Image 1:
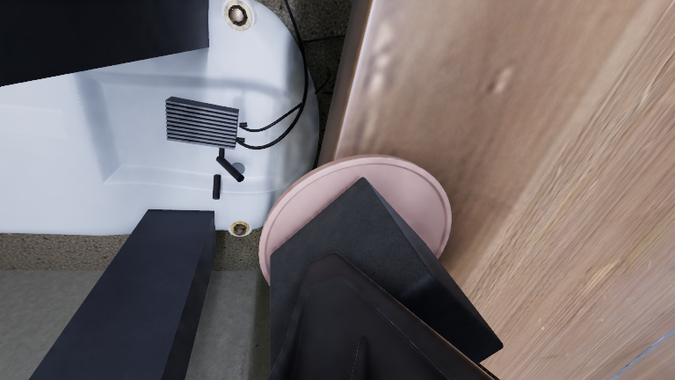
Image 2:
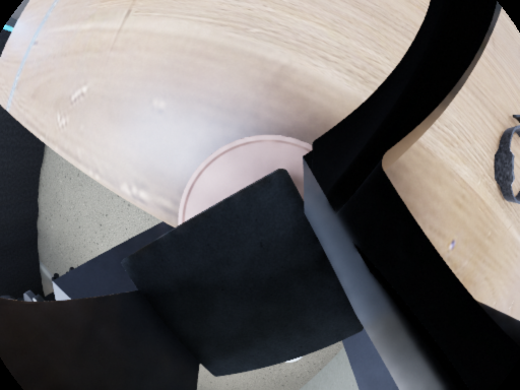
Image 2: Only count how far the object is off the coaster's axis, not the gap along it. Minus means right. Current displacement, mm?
5 mm

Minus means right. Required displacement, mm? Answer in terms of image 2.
-5 mm

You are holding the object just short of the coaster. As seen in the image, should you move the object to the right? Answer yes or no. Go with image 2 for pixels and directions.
Yes

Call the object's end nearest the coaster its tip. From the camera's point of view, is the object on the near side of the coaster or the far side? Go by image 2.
The far side.
